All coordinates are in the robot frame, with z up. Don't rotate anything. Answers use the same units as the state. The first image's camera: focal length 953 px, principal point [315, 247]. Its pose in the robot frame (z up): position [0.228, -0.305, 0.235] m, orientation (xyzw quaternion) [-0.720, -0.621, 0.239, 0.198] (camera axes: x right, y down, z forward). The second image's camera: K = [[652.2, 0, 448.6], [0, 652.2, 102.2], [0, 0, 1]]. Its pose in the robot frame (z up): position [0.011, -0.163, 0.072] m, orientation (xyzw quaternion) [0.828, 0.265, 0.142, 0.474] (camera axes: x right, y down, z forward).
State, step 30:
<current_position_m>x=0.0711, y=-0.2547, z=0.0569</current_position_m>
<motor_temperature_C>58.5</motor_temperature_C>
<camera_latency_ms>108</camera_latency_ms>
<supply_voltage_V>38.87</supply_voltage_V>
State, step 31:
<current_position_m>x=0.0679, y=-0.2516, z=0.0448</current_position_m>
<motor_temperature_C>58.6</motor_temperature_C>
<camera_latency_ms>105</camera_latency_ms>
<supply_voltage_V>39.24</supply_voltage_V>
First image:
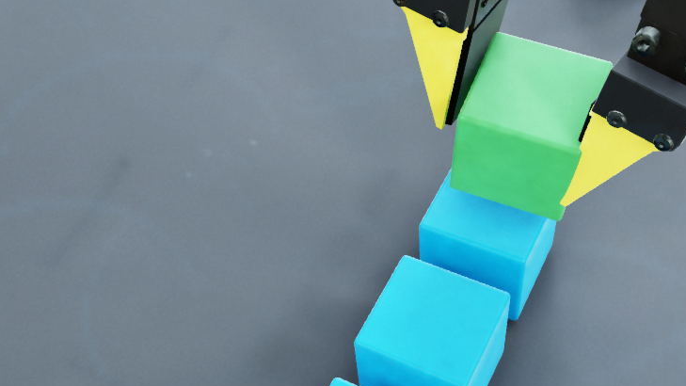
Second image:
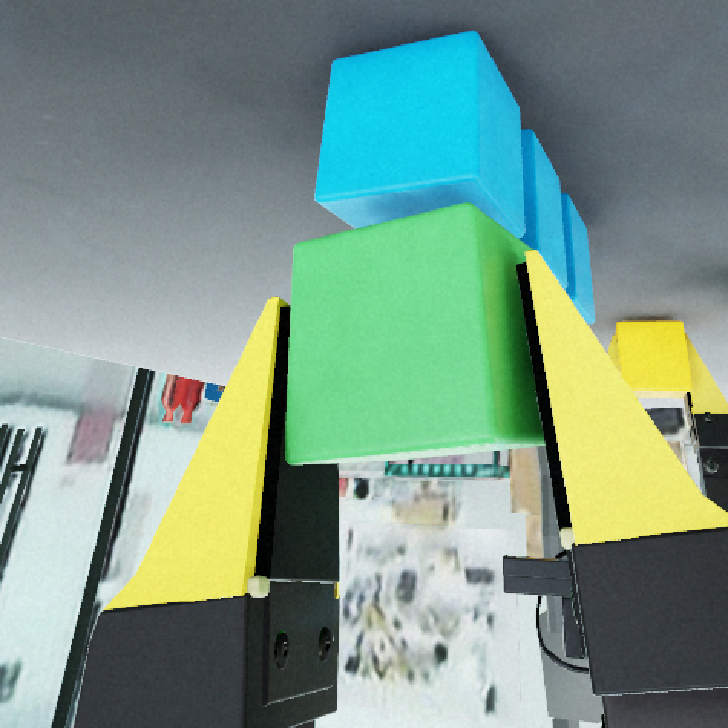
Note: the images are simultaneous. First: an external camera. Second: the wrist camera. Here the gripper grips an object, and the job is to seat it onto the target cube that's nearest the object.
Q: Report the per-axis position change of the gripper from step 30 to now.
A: x=-0.0032, y=0.0031, z=-0.0121

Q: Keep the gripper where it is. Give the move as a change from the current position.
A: x=0.0000, y=0.0000, z=0.0000

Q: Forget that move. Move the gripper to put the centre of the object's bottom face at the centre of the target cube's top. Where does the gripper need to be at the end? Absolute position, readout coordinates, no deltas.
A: x=0.0736, y=-0.2601, z=0.0367
